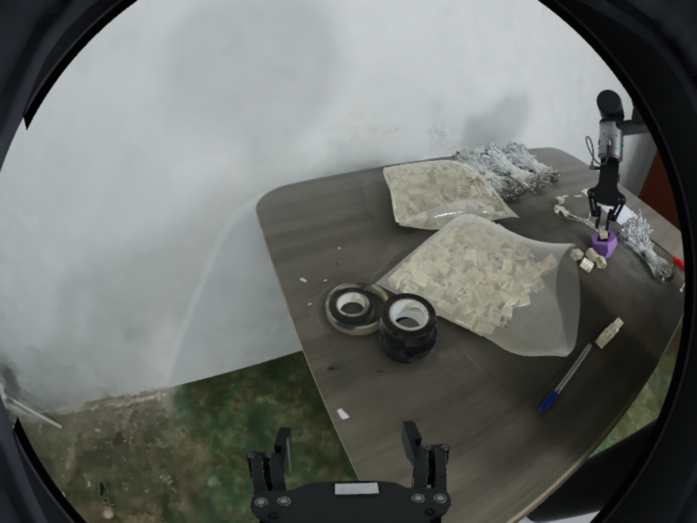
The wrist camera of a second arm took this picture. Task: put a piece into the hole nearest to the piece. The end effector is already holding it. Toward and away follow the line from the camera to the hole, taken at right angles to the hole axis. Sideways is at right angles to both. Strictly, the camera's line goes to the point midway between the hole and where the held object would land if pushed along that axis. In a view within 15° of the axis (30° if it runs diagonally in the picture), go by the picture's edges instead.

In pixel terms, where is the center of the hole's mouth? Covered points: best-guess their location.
(603, 237)
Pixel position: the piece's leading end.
(603, 234)
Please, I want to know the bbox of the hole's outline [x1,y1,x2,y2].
[597, 233, 609, 241]
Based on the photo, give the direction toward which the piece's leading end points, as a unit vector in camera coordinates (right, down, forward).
[0.55, 0.63, 0.55]
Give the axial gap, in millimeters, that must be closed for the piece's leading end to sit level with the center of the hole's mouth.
Hard to tell at this size: probably 0 to 63 mm. A closer look would settle it.
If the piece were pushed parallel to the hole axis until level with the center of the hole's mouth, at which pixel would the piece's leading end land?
(603, 236)
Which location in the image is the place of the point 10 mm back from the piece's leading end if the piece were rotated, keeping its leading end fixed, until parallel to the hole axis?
(602, 230)
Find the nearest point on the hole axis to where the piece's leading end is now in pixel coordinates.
(603, 234)
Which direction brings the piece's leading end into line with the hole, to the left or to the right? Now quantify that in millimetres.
Unclear from this view: somewhere between 2 mm left and 9 mm right. I'd look again from closer, or from another side.
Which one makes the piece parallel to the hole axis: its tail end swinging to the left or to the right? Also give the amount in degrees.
Left, 7°
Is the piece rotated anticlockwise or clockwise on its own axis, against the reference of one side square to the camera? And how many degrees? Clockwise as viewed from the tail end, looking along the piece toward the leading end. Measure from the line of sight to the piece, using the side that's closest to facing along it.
Can't tell exactly from this view: probably between 5° clockwise and 33° anticlockwise. A closer look or another angle would help.
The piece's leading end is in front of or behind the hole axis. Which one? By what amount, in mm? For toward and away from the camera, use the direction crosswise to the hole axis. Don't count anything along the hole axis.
Unclear from this view: probably between 2 mm in front and 15 mm behind. I'd look again from closer, or from another side.
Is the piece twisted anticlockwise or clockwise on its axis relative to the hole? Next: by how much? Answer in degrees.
Hard to tell from this view: somewhere between 15° anticlockwise and 53° anticlockwise. I'd look again from closer, or from another side.
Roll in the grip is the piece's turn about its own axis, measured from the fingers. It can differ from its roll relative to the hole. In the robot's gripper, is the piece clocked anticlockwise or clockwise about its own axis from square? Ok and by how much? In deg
Hard to tell from this view: somewhere between 3° clockwise and 35° anticlockwise. I'd look again from closer, or from another side.
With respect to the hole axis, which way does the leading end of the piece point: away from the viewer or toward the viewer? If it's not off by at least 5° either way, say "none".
Away
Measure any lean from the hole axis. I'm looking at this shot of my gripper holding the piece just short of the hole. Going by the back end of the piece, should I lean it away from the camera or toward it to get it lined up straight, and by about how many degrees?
Away from the camera, 14°
